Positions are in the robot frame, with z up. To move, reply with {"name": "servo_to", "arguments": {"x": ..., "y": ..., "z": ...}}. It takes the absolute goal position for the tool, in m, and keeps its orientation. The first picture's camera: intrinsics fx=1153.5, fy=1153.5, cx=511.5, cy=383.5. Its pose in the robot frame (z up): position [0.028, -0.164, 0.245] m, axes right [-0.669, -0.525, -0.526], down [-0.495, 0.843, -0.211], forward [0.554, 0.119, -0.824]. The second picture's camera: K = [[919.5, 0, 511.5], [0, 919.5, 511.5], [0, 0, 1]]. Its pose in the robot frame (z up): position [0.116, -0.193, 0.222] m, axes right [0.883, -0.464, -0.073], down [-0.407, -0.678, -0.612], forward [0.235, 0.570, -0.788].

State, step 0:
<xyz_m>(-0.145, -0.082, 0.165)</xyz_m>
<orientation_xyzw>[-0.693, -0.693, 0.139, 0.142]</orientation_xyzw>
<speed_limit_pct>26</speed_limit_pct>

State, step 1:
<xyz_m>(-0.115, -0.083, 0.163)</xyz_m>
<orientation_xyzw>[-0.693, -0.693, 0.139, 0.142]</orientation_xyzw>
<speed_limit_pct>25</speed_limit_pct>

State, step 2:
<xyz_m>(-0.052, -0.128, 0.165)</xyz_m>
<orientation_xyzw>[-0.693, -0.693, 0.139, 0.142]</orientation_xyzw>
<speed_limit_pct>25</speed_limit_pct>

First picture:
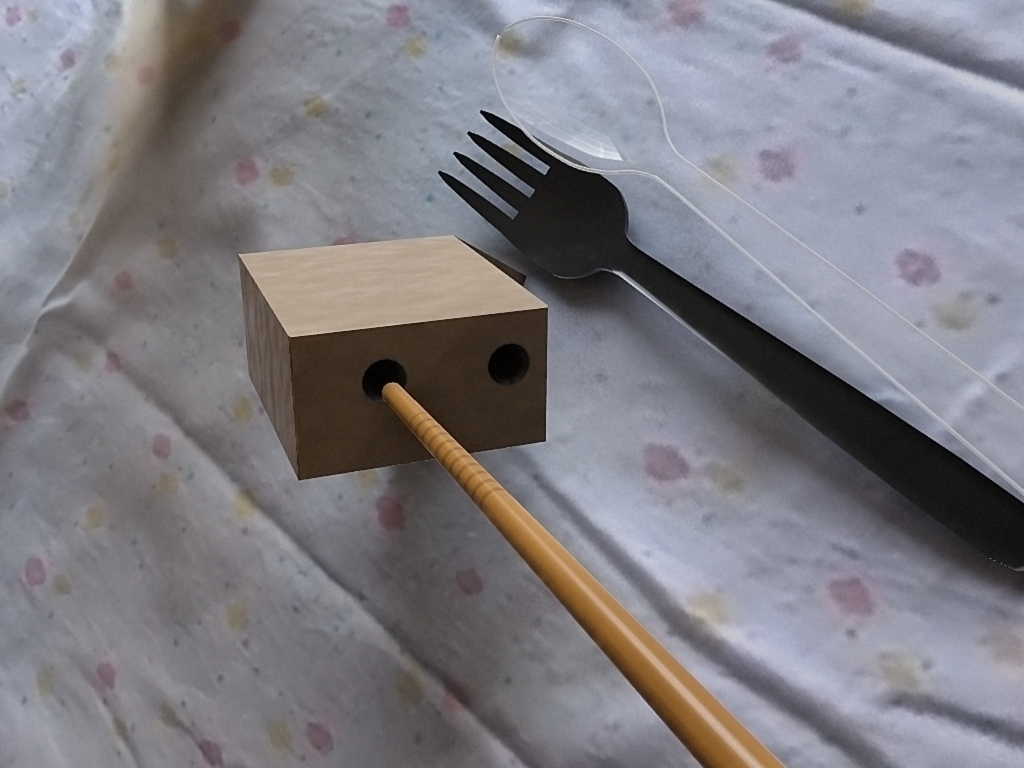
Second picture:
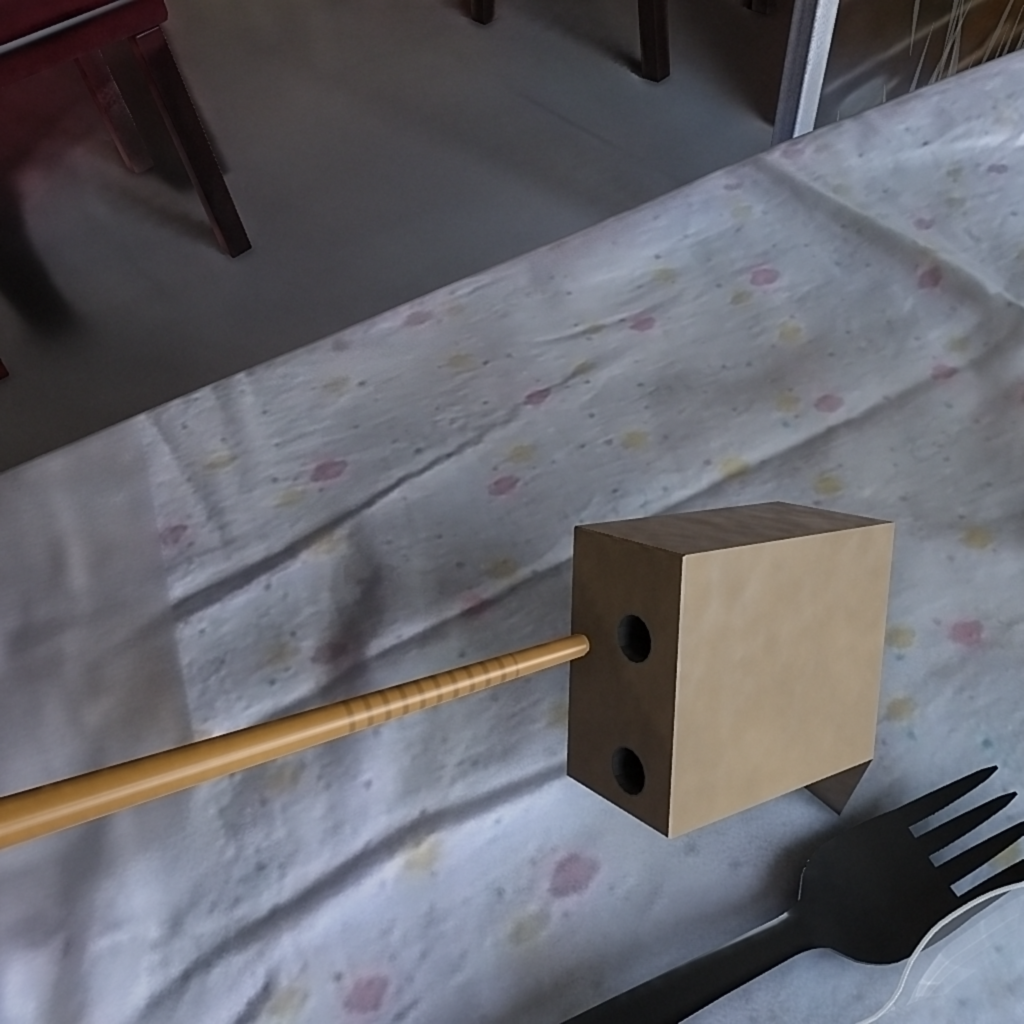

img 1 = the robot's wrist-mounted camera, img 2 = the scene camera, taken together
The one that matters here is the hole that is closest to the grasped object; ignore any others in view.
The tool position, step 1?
(-0.115, -0.083, 0.163)
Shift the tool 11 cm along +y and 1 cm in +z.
{"name": "servo_to", "arguments": {"x": -0.052, "y": -0.018, "z": 0.175}}
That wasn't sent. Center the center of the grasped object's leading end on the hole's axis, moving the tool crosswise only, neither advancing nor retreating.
{"name": "servo_to", "arguments": {"x": -0.054, "y": -0.126, "z": 0.161}}
